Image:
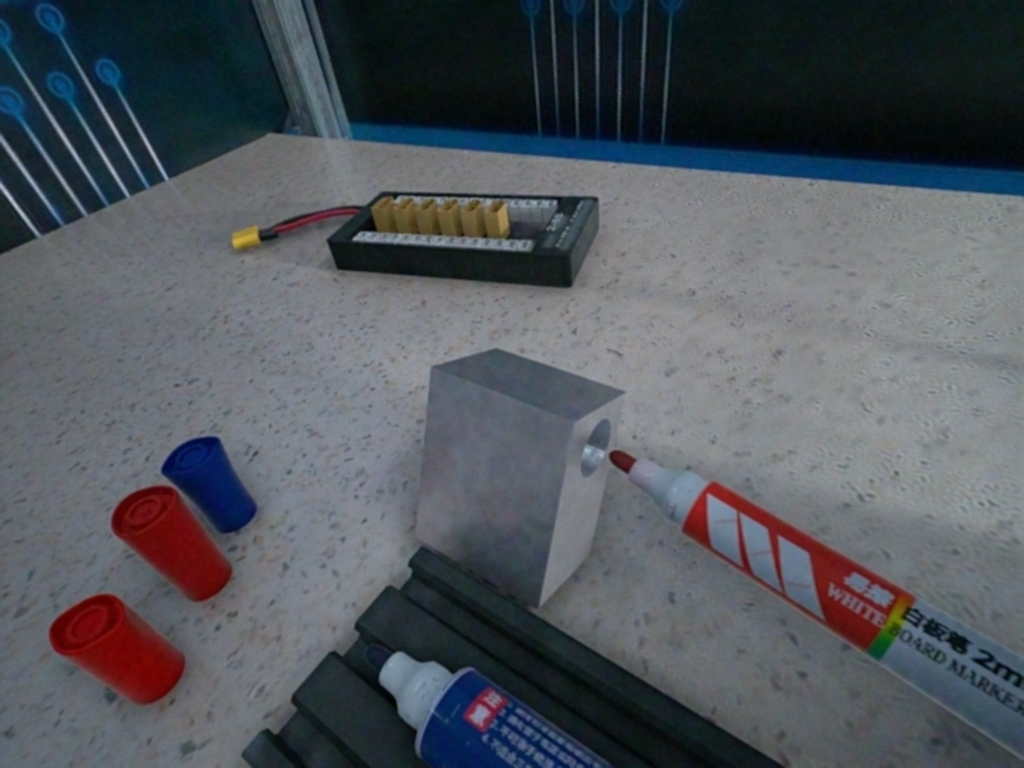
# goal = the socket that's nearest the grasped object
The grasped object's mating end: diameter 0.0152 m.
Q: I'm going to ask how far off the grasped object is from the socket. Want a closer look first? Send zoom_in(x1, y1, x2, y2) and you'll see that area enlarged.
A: zoom_in(570, 320, 900, 650)
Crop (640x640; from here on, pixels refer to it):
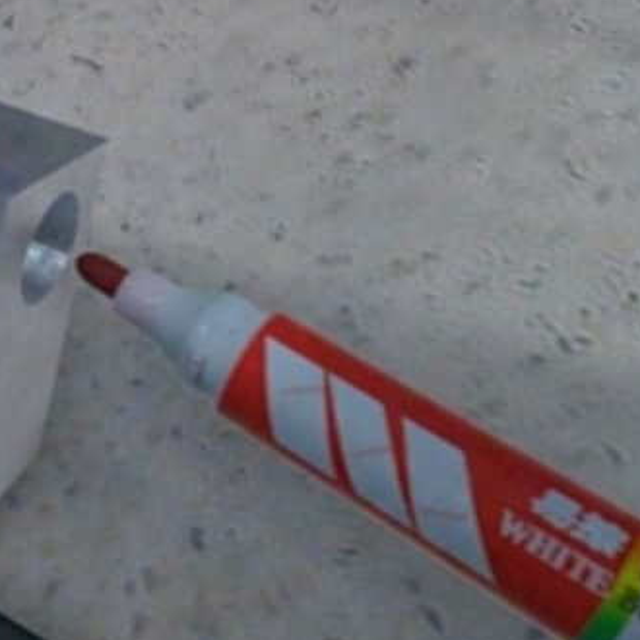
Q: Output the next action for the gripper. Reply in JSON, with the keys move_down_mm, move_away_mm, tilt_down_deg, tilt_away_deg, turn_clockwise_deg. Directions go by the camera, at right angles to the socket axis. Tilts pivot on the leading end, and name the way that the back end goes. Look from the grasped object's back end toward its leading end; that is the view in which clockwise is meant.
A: {"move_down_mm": 0.1, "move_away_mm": -7.7, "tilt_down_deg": -9, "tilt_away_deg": 4, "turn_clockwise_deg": 0}
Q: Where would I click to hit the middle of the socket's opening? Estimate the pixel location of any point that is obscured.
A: (50, 248)
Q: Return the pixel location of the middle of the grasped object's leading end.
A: (77, 258)
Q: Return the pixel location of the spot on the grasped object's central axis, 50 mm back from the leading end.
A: (438, 480)
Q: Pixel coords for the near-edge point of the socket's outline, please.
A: (31, 240)
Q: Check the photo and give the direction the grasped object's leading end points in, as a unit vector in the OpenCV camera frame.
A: [-0.72, -0.43, 0.55]
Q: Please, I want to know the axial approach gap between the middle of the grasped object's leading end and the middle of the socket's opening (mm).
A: 1.4 mm
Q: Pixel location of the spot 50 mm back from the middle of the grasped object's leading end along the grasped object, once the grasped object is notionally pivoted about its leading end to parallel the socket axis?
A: (469, 415)
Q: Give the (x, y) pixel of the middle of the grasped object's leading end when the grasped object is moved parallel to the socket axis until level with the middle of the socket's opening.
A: (68, 254)
